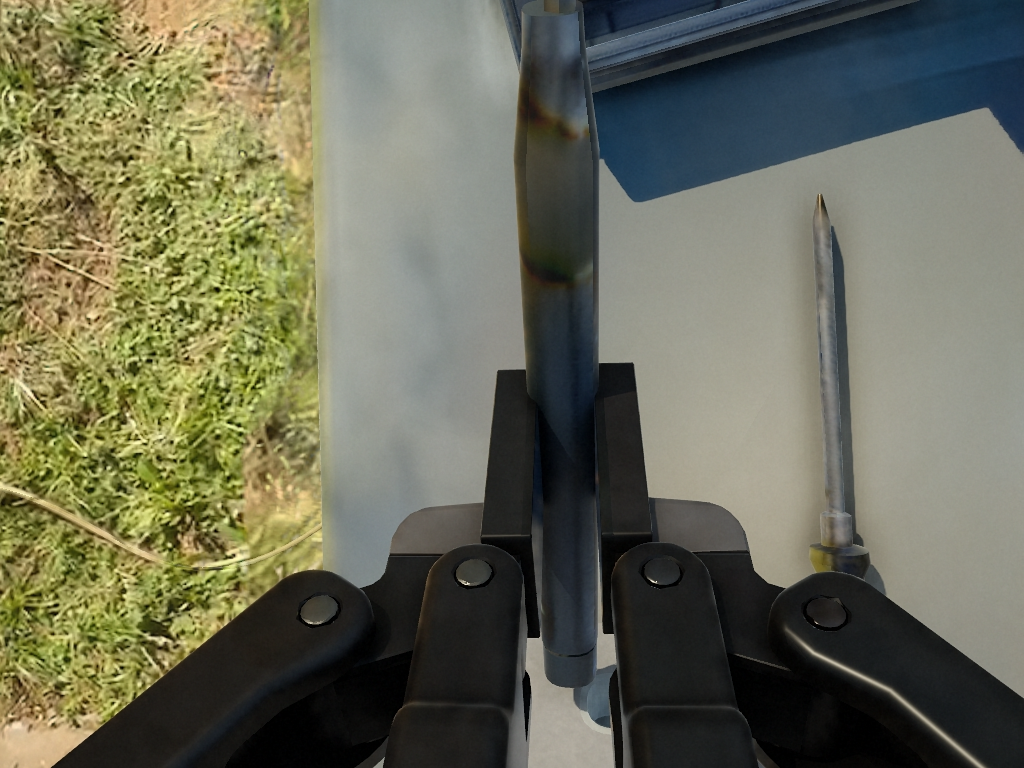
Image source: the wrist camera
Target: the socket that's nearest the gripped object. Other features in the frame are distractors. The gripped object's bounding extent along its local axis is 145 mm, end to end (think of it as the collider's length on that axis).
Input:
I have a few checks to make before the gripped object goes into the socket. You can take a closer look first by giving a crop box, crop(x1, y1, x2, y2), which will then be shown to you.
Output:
crop(410, 458, 720, 768)
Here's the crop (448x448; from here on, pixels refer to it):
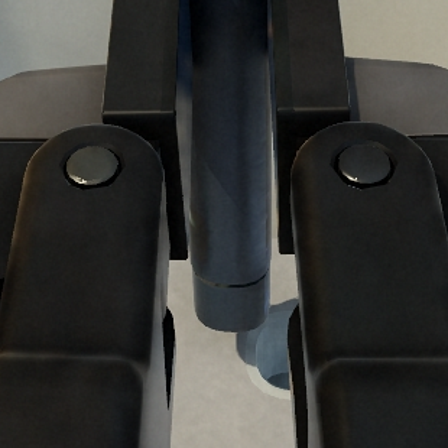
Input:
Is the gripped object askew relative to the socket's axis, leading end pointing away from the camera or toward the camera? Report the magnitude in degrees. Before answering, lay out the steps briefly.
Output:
If it were straight, the gripped object would be seen about 39° from end-on
It's seen about 35° from end-on
Its rear end leans 39 - 35 = 4° toward the camera, so its leading end points away from the camera
=> away, 4 deg
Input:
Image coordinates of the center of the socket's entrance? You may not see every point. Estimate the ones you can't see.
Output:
x=298, y=354
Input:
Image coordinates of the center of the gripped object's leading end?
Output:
x=232, y=303
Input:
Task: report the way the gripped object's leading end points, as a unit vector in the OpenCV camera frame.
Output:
[0.05, 0.79, 0.61]
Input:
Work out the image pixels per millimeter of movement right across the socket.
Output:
6.9
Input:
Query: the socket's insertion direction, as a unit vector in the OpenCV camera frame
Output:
[0.06, 0.83, 0.55]
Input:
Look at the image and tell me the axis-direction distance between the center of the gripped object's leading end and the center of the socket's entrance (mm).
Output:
11.1 mm
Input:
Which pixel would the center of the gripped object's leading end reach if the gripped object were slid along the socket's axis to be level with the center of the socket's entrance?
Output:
x=233, y=353
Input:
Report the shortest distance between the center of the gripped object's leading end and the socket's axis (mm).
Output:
9.5 mm
